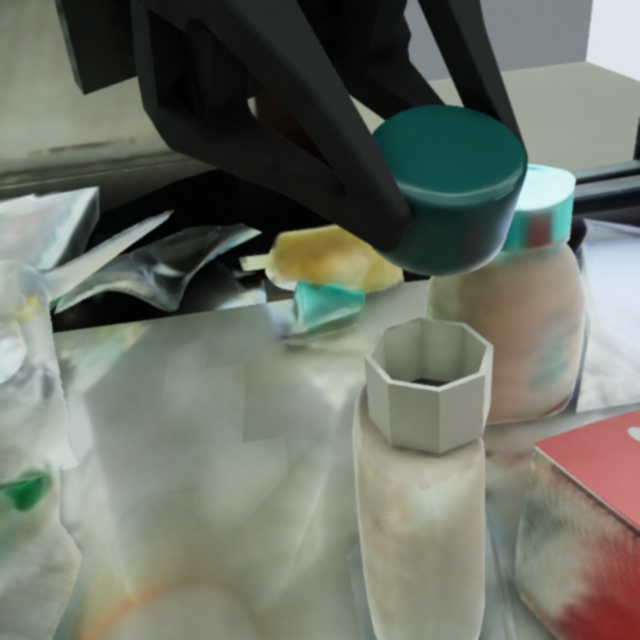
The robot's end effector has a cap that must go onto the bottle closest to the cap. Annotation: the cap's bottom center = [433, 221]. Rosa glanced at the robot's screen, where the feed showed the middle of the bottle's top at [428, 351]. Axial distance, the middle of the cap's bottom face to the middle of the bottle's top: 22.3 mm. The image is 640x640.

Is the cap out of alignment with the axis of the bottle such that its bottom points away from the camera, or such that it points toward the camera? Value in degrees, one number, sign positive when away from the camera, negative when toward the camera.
+21
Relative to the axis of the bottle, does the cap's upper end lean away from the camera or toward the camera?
Toward
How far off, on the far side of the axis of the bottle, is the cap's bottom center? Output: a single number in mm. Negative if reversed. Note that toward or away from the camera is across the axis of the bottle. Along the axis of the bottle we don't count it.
+24
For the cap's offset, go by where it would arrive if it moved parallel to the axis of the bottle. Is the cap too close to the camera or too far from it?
Too far
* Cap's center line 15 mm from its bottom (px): [442, 174]
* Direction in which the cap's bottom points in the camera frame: [0.01, 0.60, 0.80]
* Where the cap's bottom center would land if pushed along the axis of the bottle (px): [433, 299]
